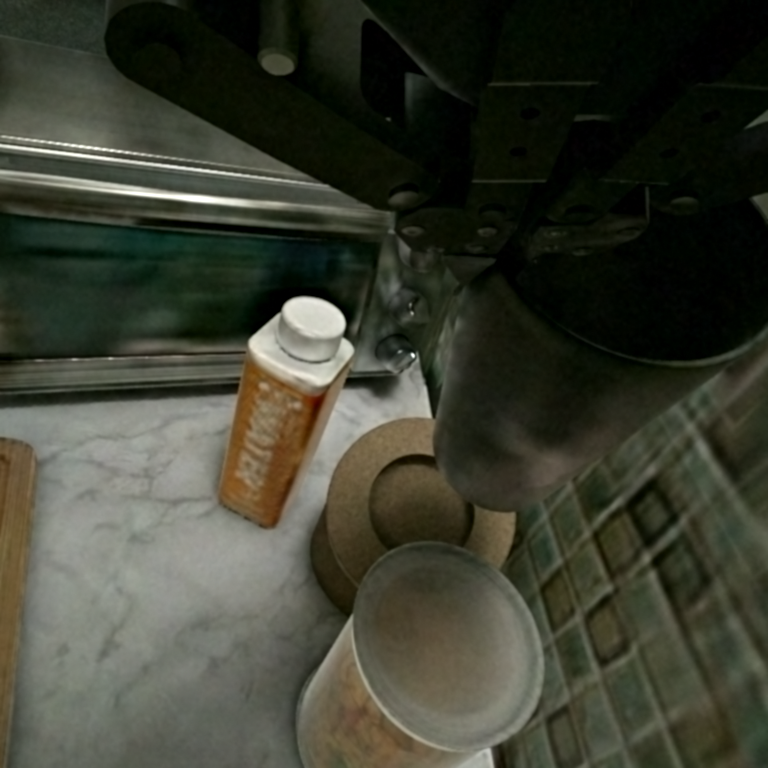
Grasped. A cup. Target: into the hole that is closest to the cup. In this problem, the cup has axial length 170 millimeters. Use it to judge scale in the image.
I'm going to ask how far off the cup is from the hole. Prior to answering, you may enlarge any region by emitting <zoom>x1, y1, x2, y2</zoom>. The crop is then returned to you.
<zoom>298, 190, 768, 660</zoom>
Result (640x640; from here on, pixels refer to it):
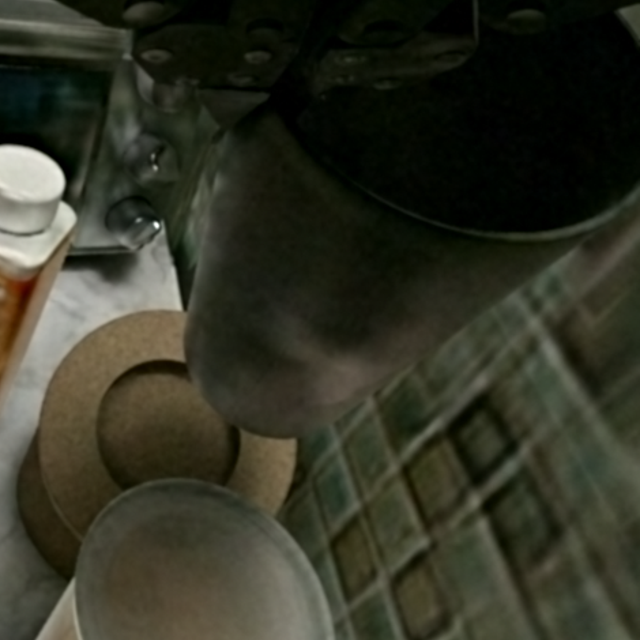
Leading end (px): (269, 351)
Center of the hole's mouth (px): (168, 432)
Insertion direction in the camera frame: [-0.07, 0.38, 0.92]
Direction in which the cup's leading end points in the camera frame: [-0.07, 0.46, 0.88]
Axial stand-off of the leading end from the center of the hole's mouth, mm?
Can't tell exactly when looking along the axis: roughly 83 to 125 mm. A look from the side would help.
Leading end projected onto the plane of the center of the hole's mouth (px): (219, 407)
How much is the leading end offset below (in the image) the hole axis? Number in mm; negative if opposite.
-13.2
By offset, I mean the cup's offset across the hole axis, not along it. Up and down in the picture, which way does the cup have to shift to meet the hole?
Down
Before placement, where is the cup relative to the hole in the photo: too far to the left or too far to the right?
It's too far to the right.
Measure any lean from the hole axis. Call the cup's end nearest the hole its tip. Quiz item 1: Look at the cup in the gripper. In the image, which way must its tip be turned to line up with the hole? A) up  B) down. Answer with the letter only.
A
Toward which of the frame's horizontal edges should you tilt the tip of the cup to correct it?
Toward the top edge
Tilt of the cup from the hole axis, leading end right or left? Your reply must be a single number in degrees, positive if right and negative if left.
0
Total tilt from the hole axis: 5 degrees
